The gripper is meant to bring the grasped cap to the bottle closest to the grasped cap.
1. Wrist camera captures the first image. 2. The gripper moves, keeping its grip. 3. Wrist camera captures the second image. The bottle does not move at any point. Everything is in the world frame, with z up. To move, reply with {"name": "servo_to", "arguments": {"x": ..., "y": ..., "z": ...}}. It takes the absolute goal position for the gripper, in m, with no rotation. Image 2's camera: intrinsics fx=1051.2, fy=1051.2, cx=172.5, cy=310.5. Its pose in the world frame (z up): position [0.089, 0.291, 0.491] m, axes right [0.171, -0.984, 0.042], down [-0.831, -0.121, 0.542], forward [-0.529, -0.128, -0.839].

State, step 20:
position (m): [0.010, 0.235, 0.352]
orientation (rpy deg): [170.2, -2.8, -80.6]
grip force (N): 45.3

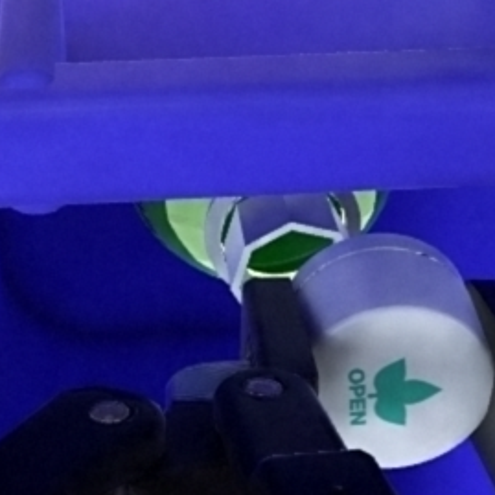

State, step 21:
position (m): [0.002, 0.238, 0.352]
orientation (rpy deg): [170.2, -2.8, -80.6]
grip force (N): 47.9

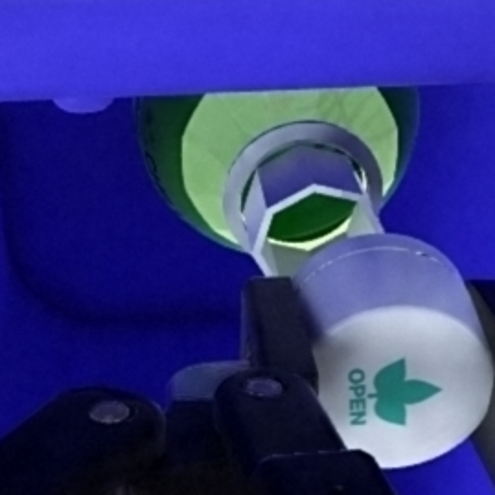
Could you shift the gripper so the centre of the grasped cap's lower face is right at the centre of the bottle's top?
{"name": "servo_to", "arguments": {"x": -0.002, "y": 0.241, "z": 0.323}}
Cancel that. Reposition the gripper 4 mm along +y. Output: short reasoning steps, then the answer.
Now at [0.002, 0.238, 0.352]
Move by [0.000, 0.004, 0.000]
x: 0.002 + 0.000 = 0.002
y: 0.238 + 0.004 = 0.242
z: 0.352 + 0.000 = 0.352
So: {"name": "servo_to", "arguments": {"x": 0.002, "y": 0.242, "z": 0.352}}
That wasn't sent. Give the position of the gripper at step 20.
[0.010, 0.235, 0.352]
